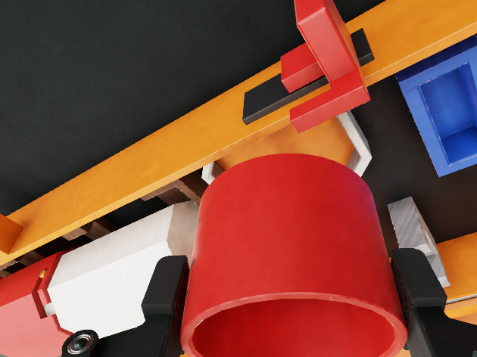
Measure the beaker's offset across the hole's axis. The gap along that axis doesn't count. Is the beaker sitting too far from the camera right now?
No
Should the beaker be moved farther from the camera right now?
Yes
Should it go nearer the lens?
No
